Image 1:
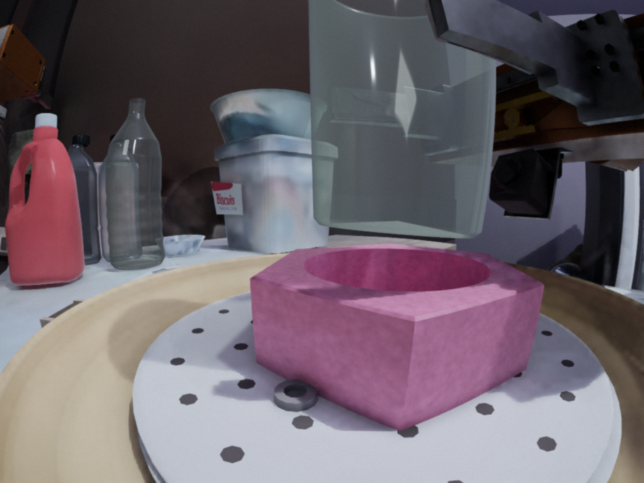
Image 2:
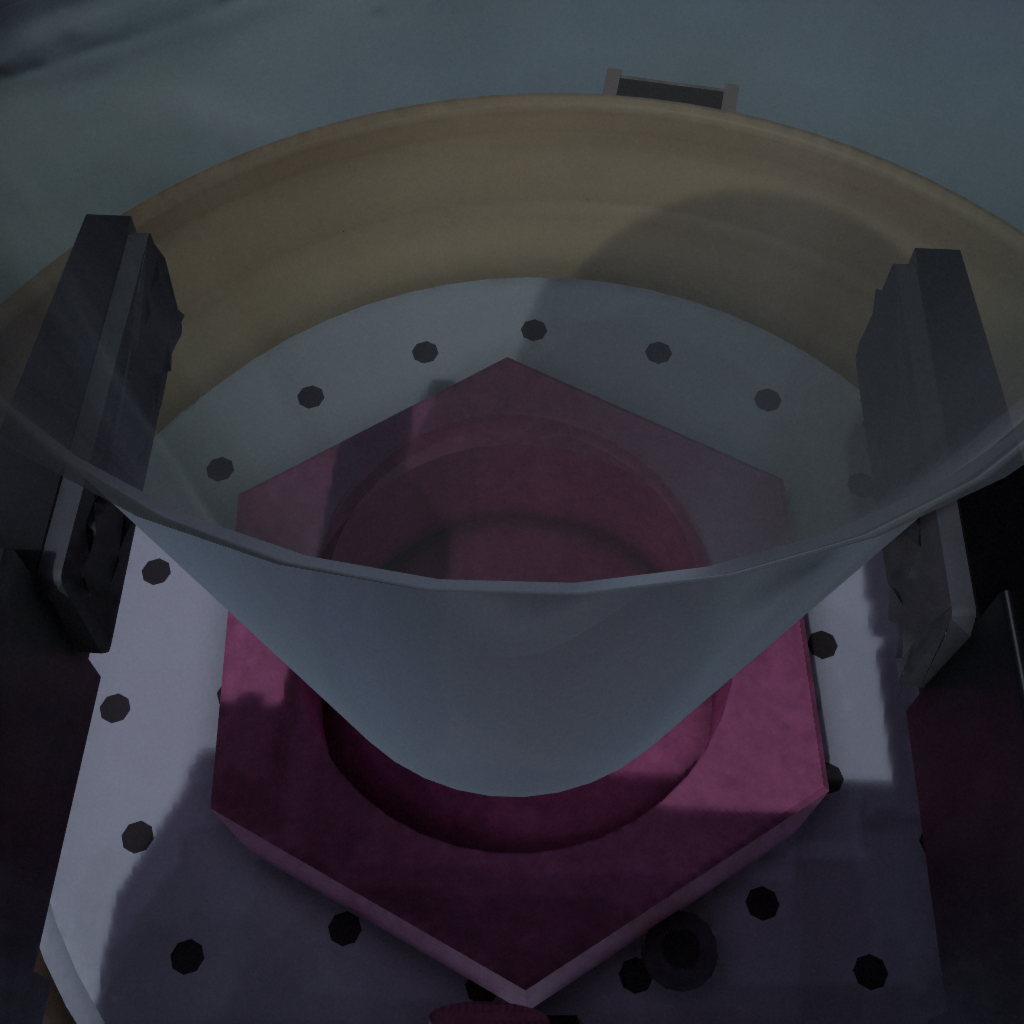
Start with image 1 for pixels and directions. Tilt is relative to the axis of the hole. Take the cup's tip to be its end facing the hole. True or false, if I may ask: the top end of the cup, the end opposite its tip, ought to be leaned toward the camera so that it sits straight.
True

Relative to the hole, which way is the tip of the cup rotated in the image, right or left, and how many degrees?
Left, 3 degrees

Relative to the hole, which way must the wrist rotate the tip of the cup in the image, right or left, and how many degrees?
Right, 3 degrees

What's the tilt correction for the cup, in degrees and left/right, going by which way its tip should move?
3° right
